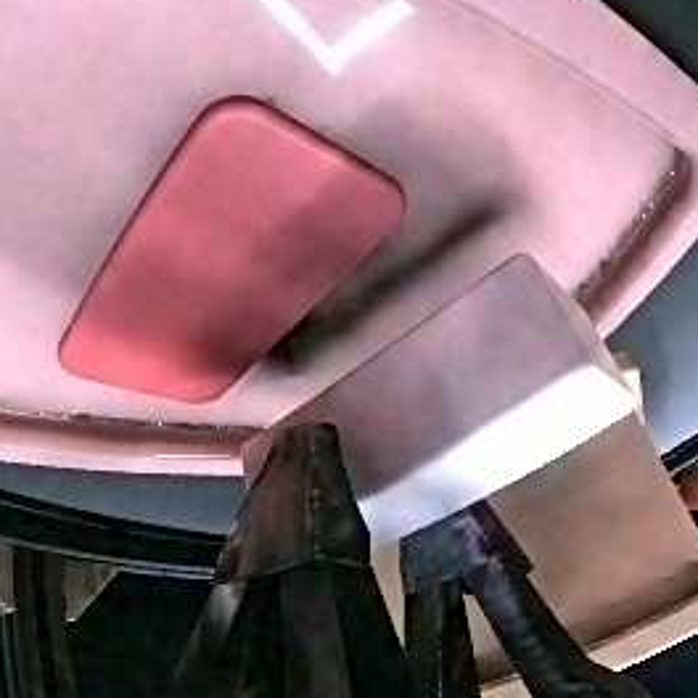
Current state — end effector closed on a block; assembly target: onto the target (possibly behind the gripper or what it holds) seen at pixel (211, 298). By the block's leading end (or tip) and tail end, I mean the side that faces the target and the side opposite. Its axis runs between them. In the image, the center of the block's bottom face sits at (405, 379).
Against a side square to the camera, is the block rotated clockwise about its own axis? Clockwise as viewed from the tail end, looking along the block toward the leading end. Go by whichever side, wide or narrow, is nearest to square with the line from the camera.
No
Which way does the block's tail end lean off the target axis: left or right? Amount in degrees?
Left, 1 degree
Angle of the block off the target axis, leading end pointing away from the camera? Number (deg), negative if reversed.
+1
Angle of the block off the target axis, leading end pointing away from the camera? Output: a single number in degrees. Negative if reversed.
+1
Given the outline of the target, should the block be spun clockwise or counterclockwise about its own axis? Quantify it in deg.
Counterclockwise, 7 degrees
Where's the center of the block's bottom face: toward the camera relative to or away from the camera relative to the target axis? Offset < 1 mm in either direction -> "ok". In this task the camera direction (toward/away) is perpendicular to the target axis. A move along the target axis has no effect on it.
Away
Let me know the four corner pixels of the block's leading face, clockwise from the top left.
(237, 441), (517, 242), (579, 305), (332, 463)
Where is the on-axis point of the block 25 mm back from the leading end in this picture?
(445, 491)
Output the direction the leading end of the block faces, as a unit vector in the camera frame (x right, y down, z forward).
[-0.28, -0.70, 0.66]
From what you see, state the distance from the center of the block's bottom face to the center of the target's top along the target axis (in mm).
17.1 mm
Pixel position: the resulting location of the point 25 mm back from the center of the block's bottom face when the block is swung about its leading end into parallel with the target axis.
(447, 491)
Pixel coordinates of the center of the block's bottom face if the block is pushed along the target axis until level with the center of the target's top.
(382, 314)
